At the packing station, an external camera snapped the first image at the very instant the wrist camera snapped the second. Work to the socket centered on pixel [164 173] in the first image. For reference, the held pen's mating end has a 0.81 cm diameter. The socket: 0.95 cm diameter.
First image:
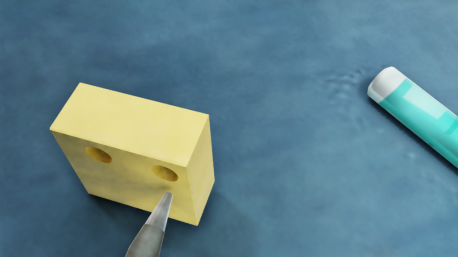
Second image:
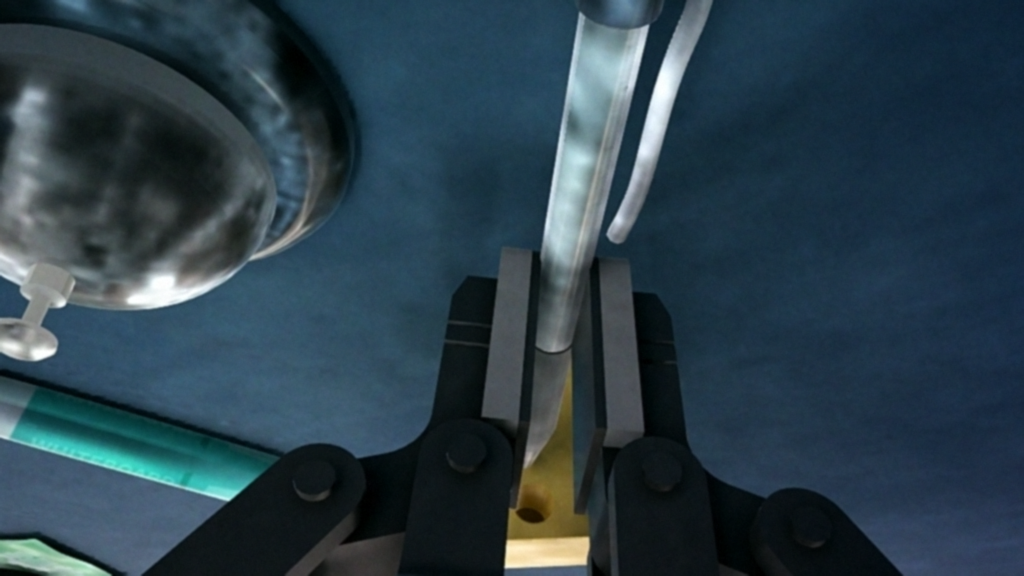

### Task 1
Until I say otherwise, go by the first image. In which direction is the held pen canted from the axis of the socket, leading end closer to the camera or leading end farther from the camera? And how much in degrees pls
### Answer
Closer, 2°

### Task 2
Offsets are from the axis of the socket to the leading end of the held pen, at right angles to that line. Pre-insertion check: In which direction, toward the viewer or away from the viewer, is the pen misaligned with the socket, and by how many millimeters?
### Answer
Away from the viewer, 8 mm

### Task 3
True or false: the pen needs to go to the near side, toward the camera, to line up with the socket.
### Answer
True

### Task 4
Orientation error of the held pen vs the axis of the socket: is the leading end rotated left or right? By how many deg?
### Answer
Left, 1°
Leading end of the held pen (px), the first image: (169, 193)
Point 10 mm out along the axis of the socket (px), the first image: (152, 200)
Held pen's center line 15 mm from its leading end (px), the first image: (151, 235)
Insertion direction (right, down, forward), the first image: [0.30, -0.79, 0.54]
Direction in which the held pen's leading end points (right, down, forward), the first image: [0.30, -0.80, 0.51]
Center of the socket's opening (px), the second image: (533, 503)
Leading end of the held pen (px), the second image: (525, 462)
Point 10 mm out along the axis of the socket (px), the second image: (537, 486)
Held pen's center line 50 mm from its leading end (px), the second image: (548, 347)
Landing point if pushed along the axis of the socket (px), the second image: (524, 466)
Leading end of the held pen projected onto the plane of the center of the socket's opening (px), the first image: (171, 187)
